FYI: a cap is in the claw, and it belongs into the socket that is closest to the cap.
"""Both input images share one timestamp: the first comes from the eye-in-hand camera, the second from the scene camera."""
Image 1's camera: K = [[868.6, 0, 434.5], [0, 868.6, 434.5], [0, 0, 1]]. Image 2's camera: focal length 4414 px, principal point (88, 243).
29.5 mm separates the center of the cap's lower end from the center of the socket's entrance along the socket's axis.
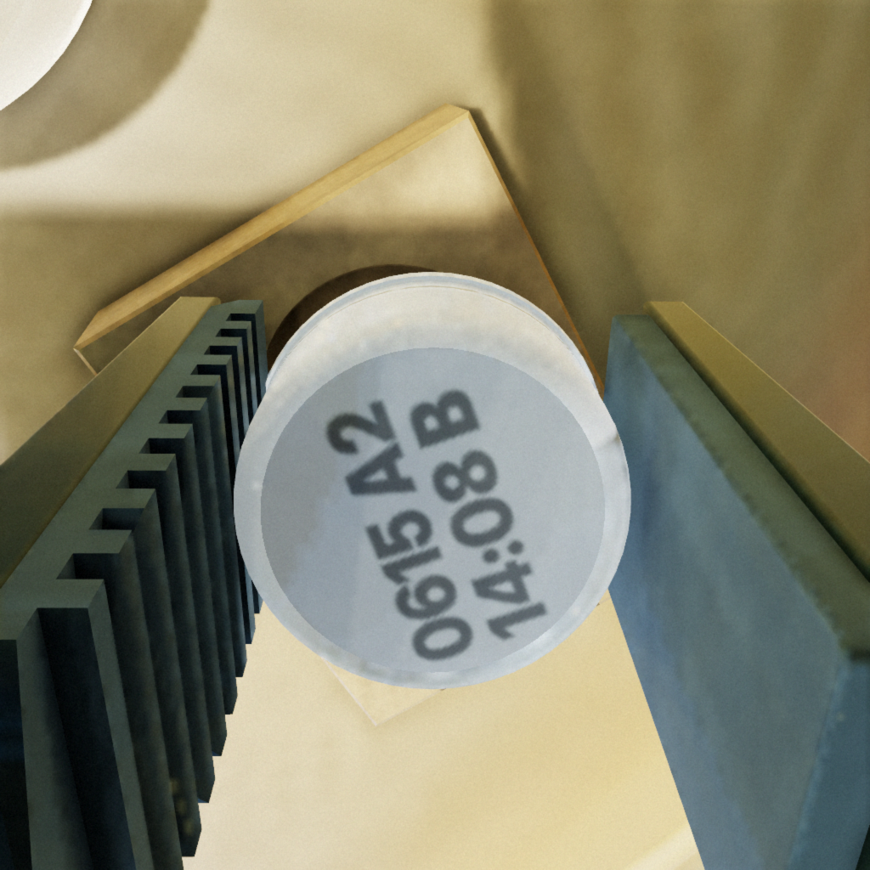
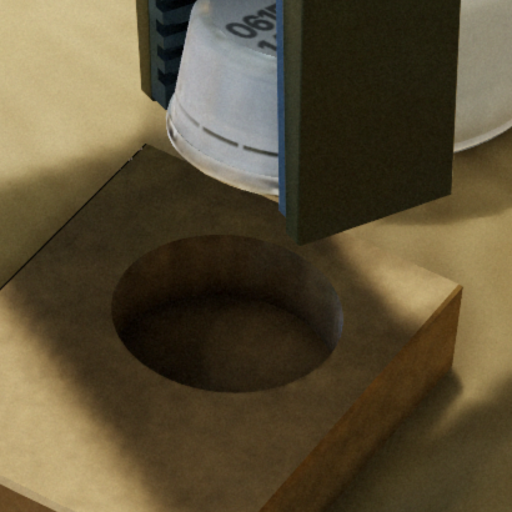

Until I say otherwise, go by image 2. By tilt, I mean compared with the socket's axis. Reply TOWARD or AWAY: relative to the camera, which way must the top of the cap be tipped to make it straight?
TOWARD

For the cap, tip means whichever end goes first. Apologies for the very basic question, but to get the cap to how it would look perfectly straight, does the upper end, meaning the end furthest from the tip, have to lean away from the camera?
No

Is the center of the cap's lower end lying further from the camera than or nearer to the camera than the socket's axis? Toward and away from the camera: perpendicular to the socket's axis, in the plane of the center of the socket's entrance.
Further

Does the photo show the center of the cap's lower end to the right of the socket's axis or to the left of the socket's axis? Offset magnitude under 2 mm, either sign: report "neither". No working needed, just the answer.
Right
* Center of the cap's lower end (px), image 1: (430, 444)
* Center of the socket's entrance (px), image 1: (391, 392)
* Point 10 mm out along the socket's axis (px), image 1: (401, 423)
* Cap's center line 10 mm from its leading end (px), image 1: (431, 477)
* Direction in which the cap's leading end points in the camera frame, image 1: [-0.02, -0.26, 0.97]
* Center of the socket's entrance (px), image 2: (227, 312)
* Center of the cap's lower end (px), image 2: (280, 144)
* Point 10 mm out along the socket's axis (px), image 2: (231, 259)
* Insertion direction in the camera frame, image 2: [-0.04, 0.74, 0.67]
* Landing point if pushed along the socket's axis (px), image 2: (265, 301)
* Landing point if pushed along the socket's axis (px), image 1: (393, 347)

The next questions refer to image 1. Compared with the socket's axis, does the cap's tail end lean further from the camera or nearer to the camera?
Nearer
